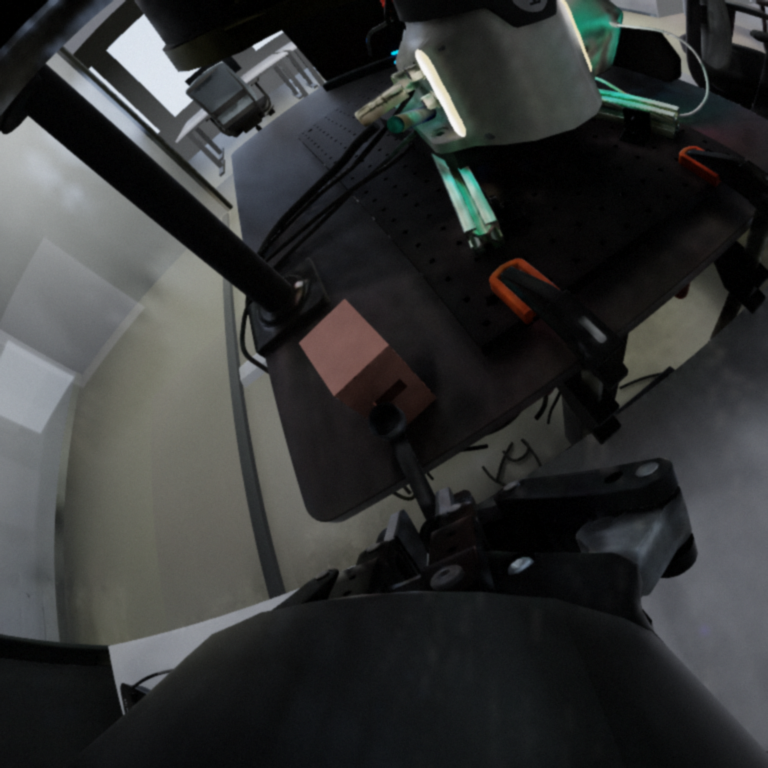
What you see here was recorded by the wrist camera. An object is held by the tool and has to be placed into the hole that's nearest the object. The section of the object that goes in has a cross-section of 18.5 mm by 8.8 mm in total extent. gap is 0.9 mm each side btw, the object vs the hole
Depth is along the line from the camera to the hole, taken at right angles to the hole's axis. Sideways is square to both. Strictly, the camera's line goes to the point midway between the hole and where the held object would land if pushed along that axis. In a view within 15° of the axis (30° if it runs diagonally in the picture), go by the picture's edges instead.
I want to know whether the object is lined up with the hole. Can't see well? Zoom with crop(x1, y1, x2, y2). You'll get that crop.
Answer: crop(320, 350, 480, 510)
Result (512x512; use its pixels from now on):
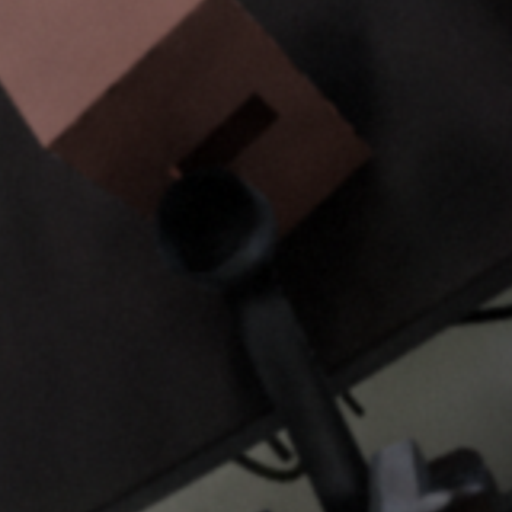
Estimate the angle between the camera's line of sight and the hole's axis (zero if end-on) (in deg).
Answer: 54.7°
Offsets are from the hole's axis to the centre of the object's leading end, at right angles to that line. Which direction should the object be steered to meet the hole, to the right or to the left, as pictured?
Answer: It should be steered to the right.
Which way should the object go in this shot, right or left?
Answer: It should go right.
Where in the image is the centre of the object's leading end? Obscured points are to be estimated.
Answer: (192, 184)
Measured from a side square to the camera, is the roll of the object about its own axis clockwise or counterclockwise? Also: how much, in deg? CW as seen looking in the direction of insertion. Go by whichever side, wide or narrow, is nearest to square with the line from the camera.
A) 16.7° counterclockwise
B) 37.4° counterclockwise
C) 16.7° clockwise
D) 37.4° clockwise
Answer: A
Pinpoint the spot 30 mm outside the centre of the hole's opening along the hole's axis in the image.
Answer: (322, 261)
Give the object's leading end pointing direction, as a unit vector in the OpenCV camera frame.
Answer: [-0.38, -0.75, 0.54]
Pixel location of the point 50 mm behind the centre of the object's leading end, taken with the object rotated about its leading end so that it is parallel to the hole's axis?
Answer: (368, 409)
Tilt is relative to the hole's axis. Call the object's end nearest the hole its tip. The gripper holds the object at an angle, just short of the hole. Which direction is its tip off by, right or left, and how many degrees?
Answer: Right, 10.5 degrees
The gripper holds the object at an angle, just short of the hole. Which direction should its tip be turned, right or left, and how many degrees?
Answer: Left, 10.5 degrees
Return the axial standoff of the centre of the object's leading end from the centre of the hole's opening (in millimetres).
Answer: 8.0 mm
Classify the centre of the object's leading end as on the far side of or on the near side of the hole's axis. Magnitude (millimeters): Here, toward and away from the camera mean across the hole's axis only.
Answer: Near side, 8.1 mm
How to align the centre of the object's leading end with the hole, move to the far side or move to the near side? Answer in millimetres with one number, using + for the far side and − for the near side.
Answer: 8.1
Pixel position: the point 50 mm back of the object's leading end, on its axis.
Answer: (322, 449)
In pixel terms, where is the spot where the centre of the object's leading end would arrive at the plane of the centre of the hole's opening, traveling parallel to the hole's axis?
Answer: (168, 153)
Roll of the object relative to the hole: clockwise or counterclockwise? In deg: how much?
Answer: Counterclockwise, 1.8°
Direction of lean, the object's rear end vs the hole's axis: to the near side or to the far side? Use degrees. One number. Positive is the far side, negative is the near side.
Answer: 4.4
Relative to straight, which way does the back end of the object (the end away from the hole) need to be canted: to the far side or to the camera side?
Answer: Camera side
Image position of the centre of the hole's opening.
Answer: (225, 143)
